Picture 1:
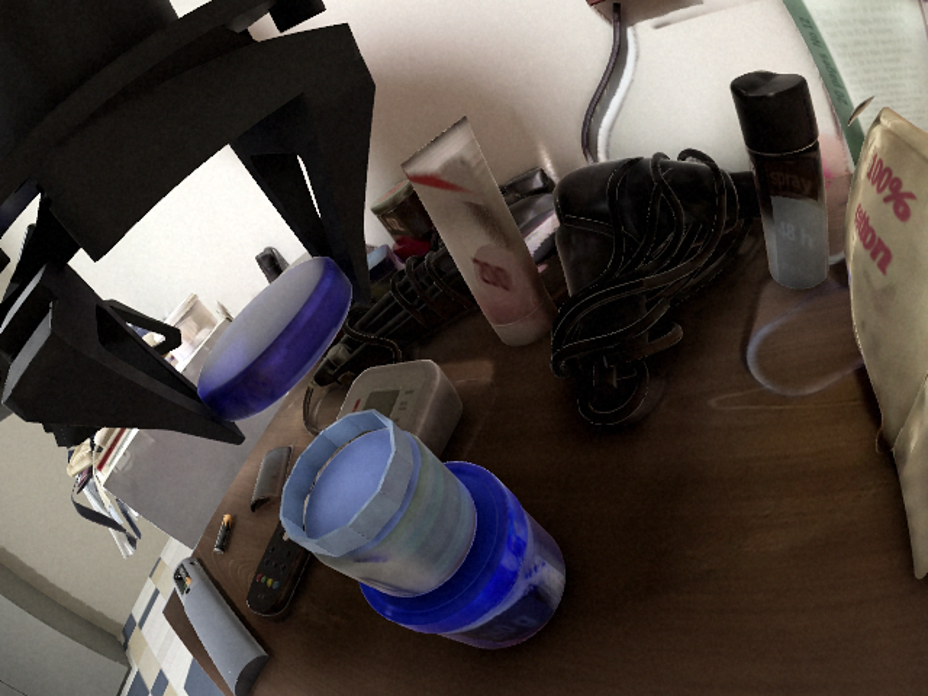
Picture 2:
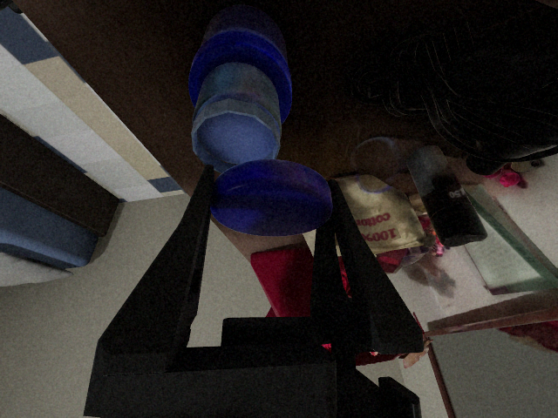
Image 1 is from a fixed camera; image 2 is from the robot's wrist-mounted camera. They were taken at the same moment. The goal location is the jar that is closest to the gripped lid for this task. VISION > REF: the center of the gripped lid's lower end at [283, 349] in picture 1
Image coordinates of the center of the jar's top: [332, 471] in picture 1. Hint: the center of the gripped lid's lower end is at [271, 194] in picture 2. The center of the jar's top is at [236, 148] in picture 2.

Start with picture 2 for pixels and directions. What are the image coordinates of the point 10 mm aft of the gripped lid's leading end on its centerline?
[271, 211]
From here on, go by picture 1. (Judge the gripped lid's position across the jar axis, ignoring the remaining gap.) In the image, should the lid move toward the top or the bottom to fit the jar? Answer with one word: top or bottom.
bottom
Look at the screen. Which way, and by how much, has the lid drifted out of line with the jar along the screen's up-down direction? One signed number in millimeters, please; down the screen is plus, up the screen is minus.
-19 mm
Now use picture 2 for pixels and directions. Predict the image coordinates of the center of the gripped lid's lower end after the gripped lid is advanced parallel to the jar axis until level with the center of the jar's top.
[269, 142]
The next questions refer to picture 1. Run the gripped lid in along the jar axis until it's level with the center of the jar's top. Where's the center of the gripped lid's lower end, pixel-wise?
[358, 422]
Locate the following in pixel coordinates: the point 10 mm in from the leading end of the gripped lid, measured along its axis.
[262, 327]
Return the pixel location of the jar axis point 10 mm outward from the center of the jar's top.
[311, 455]
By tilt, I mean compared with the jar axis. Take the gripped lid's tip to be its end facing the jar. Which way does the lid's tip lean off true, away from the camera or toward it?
Away
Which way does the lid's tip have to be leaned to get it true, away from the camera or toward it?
Toward
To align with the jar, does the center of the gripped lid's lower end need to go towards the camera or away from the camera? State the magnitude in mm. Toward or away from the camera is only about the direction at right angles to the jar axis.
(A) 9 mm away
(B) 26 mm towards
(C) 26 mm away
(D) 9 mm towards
D
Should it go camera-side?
Yes.
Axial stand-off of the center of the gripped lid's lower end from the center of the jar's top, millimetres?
38 mm
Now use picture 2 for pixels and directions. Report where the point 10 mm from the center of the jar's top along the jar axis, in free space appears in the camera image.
[235, 160]
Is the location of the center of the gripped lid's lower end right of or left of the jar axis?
Right
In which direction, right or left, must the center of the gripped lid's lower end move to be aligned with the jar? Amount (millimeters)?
Left, 20 mm
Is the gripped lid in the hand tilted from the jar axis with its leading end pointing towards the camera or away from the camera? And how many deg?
Towards, 4°
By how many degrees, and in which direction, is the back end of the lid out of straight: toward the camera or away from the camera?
4°, away from the camera
